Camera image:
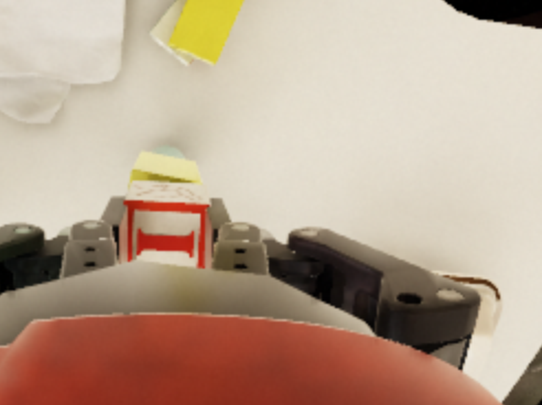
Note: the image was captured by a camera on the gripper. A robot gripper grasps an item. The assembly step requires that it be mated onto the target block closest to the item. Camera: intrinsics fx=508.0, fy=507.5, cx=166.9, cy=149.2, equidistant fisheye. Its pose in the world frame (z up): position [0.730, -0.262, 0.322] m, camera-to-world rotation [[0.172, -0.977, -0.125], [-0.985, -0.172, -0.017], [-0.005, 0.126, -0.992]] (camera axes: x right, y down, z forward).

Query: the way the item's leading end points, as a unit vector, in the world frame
[0.04, -0.01, -1.00]

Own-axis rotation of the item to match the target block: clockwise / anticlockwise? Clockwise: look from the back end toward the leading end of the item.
clockwise

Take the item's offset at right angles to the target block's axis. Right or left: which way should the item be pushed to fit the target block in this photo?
It should be pushed to the left.

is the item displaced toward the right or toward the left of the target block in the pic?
toward the right

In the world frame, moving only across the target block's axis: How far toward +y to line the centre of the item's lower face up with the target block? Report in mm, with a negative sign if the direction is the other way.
3.4

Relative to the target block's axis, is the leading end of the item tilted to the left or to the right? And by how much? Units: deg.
1° right

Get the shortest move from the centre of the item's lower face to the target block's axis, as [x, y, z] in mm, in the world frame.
[1.7, 3.4, 0.0]

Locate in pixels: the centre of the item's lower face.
(167, 218)

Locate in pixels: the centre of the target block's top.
(160, 210)

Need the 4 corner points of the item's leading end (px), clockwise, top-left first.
(131, 180), (207, 184), (202, 254), (129, 250)

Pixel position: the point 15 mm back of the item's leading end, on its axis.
(166, 229)

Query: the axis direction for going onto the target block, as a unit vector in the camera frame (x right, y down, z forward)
[0.00, -0.13, 0.99]

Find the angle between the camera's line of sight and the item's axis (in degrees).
17

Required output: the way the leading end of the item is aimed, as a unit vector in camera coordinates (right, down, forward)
[0.03, -0.16, 0.99]

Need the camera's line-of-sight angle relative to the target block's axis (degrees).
14

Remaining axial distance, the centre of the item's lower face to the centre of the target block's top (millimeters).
Hard to tell when looking along the axis: roughly 0 to 21 mm. A look from the side would settle it.

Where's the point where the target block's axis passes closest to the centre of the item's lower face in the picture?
(160, 212)

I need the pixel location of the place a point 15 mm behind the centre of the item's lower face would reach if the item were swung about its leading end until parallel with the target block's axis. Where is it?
(167, 228)

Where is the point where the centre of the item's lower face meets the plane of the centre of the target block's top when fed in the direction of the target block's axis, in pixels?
(167, 215)
